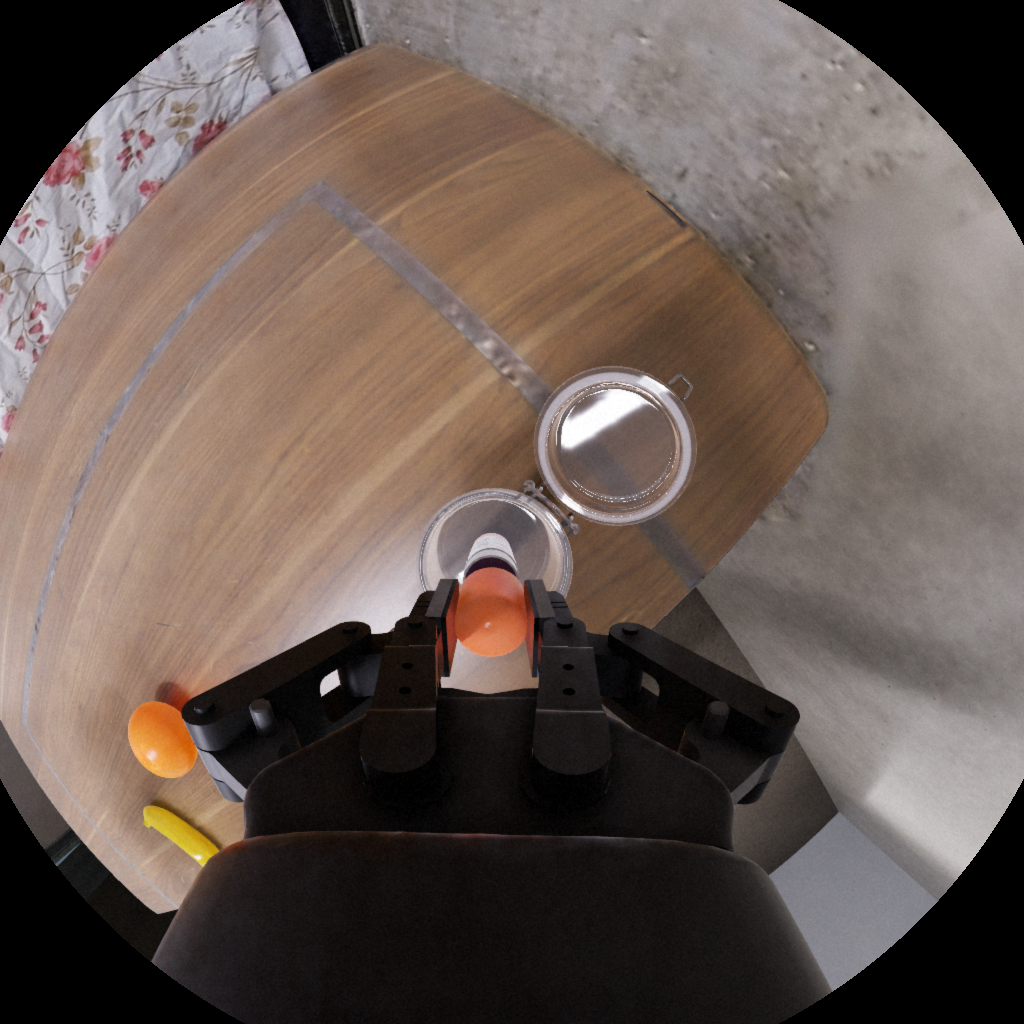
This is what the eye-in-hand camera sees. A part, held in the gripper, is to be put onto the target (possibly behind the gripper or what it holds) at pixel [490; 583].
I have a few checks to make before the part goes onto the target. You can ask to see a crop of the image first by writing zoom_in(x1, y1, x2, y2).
zoom_in(420, 530, 560, 670)
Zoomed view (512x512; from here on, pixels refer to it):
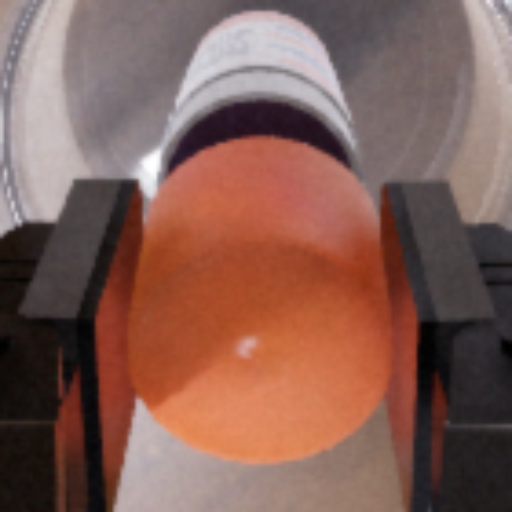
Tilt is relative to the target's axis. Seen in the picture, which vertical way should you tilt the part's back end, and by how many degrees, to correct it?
Up, 12.6°
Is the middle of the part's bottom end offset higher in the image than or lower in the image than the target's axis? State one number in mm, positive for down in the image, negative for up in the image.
3.9
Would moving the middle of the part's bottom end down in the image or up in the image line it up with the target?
up
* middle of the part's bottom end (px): (262, 246)
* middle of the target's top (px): (259, 195)
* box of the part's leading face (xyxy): [143, 136, 381, 347]
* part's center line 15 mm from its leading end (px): (260, 311)
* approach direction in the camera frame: [-0.05, -0.04, 1.00]
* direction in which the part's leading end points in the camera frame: [-0.04, -0.26, 0.97]
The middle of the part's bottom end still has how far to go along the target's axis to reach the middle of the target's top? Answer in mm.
Unclear from nearly end-on: about 0 to 14 mm. A look from the side would settle it.
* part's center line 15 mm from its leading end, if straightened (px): (262, 282)
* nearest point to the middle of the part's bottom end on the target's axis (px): (259, 212)
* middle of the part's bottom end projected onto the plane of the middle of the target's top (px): (262, 227)
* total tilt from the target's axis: 12.7°
